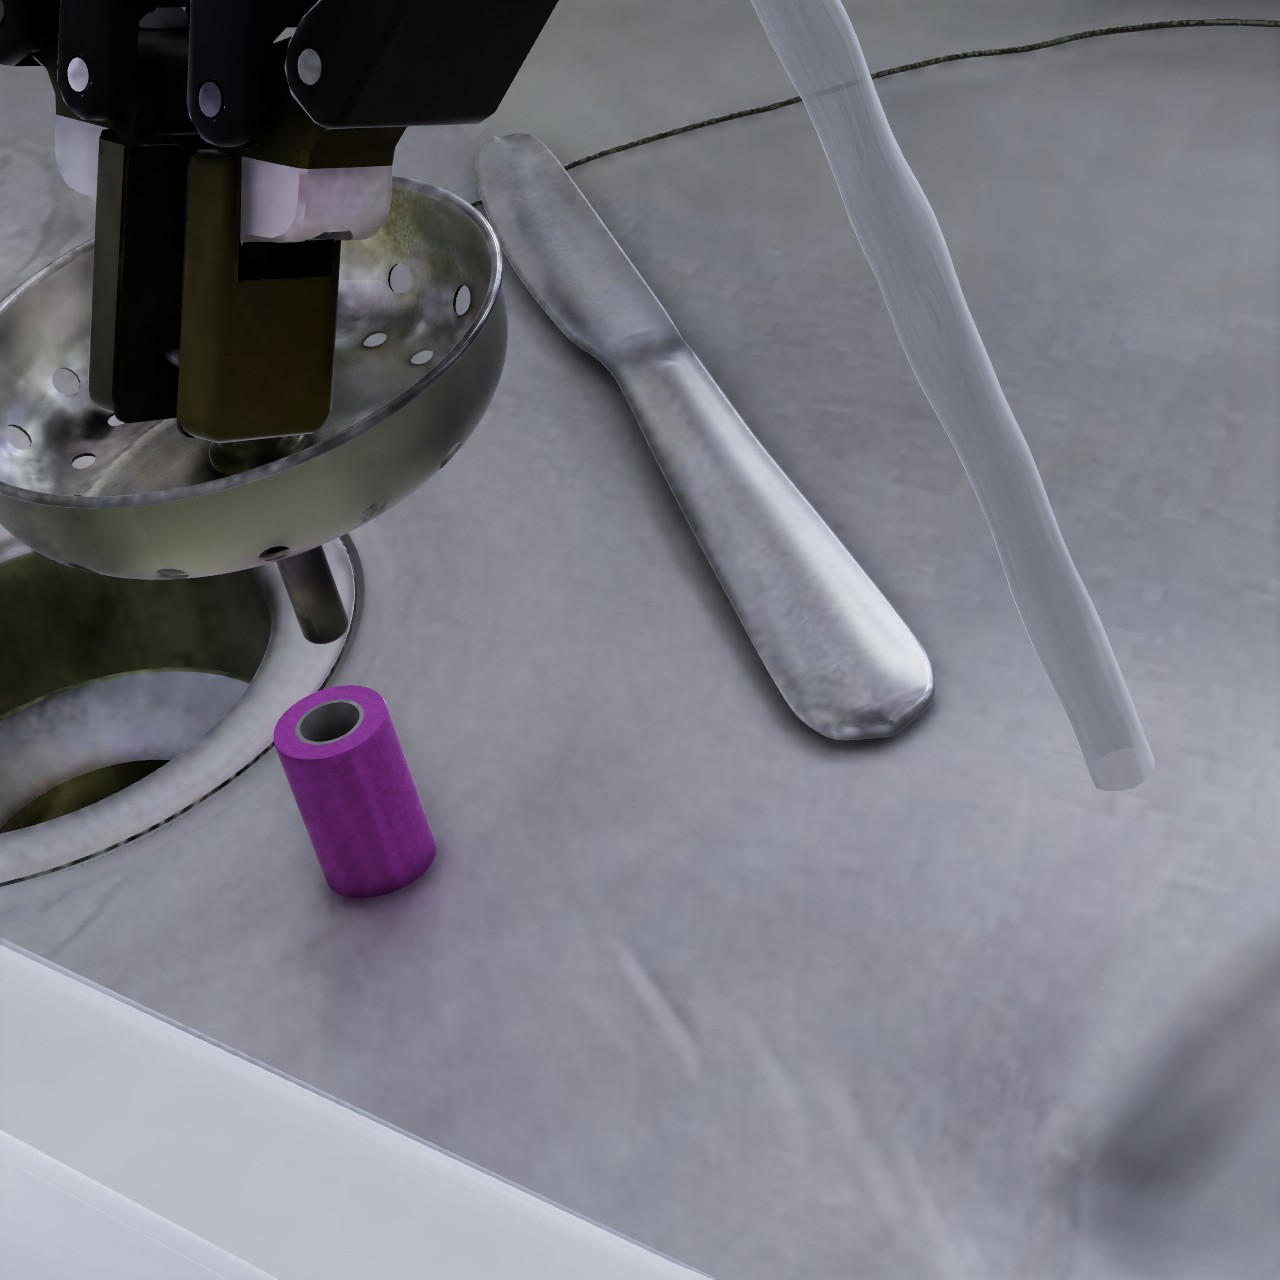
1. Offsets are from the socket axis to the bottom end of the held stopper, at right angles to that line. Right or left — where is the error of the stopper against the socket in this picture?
Right

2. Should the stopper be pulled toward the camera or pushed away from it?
pulled

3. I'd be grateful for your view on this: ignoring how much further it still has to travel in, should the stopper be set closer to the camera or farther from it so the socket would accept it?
closer
